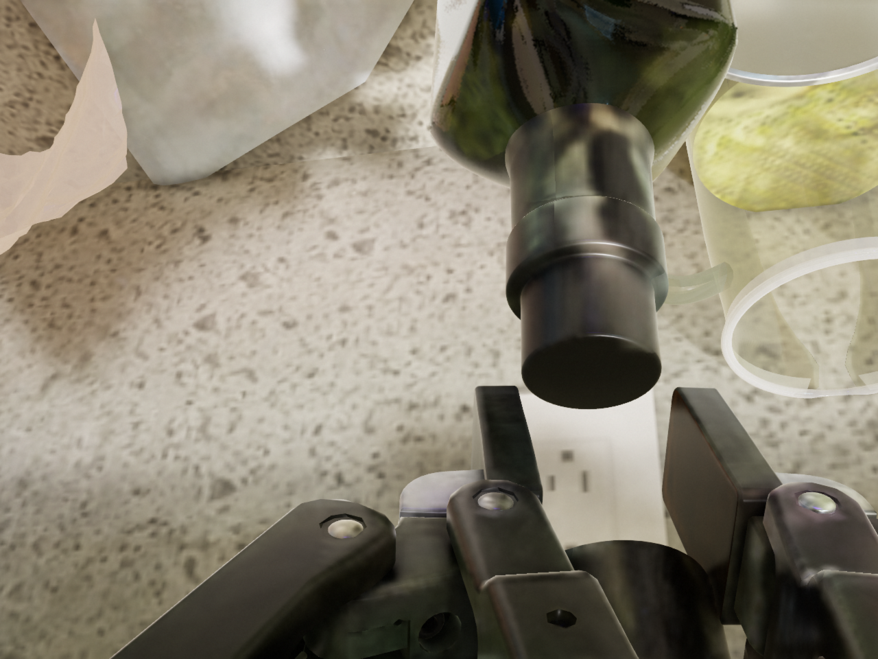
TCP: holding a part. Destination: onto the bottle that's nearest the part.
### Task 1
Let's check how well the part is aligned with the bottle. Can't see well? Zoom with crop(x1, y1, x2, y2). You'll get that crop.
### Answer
crop(280, 159, 780, 659)
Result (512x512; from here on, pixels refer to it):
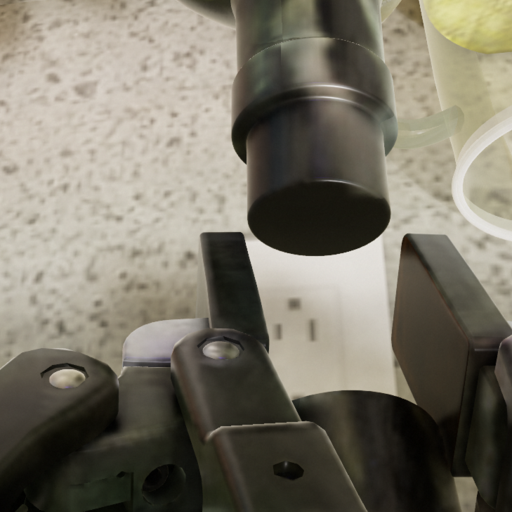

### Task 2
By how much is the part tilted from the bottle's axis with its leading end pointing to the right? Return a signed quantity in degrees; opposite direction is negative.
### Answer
-4

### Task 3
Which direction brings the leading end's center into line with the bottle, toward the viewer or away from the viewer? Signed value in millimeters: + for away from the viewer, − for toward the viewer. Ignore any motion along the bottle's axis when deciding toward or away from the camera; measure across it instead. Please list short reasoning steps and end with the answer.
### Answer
Leading end at (338, 445), bottle at (318, 221)
Gap along the axis ≈ 41.3 mm
Pushed straight on, it lands at (324, 209)
Its miss has a component of 11.8 px toward the viewer
Scale that way ≈ 3.16 px/mm
Offset = 11.8 / 3.16 = 3.7 mm
Answer: 3.7

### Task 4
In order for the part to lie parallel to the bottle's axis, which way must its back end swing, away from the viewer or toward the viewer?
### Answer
away

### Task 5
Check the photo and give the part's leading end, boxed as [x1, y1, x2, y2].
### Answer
[237, 386, 441, 496]

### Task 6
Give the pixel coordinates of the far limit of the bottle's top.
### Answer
(320, 258)

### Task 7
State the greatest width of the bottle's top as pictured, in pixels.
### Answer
144

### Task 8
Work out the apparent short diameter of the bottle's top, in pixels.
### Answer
77

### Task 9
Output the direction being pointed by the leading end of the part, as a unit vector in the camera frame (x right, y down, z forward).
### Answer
[-0.01, -0.69, 0.72]
